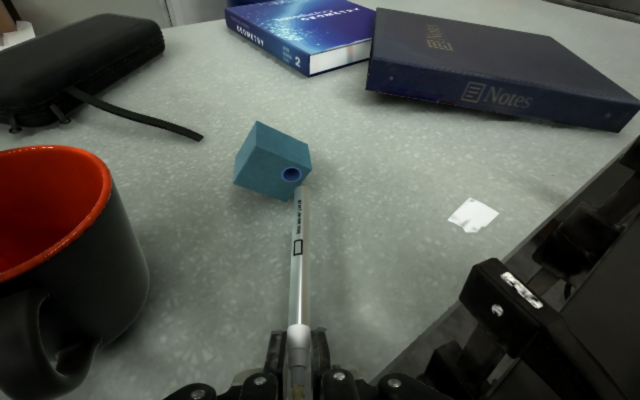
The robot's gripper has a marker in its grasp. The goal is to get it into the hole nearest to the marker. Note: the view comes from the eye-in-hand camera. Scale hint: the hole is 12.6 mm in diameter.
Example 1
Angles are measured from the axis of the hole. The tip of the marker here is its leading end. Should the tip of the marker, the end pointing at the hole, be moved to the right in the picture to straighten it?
No
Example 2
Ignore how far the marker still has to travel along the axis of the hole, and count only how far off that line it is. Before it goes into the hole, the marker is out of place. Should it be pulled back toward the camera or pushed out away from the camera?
Pushed out
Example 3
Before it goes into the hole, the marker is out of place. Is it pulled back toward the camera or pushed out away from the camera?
Pulled back
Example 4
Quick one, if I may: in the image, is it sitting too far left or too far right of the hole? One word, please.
right
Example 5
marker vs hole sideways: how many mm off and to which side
6 mm, right
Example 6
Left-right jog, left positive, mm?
6 mm
